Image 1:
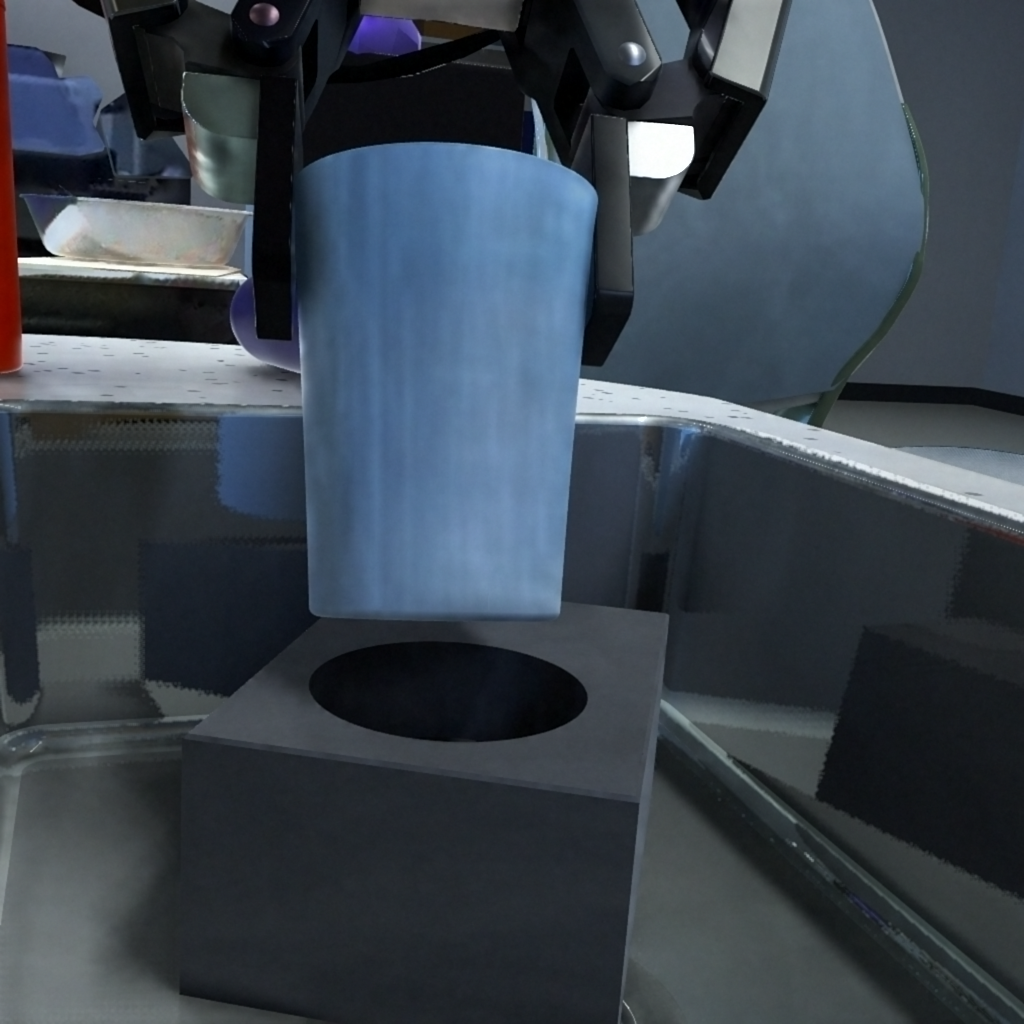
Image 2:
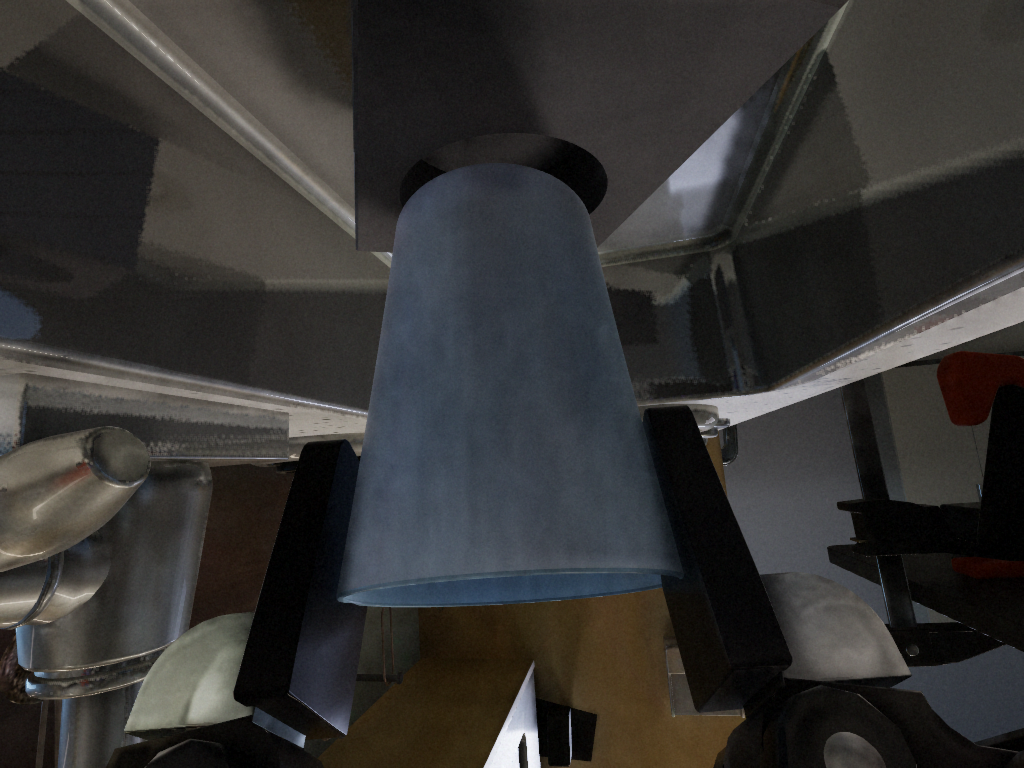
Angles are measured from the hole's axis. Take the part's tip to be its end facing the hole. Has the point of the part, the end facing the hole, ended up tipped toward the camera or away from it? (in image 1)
Toward the camera

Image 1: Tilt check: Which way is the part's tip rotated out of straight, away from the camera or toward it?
The tip is rotated 16.4° toward the camera.

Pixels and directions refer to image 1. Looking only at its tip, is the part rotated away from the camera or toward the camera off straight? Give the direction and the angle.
Toward the camera, 16.4°

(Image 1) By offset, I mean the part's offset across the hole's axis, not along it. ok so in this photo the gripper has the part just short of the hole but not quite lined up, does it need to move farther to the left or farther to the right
farther to the right

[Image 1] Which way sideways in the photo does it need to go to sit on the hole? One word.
right

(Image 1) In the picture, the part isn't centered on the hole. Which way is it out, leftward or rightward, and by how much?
Leftward, 2.8 mm

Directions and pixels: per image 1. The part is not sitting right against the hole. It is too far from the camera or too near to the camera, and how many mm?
Too far from the camera, by 2.7 mm.

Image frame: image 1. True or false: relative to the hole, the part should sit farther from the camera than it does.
False

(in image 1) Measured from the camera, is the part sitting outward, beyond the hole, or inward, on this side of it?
Outward

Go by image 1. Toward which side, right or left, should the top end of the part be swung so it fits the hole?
right
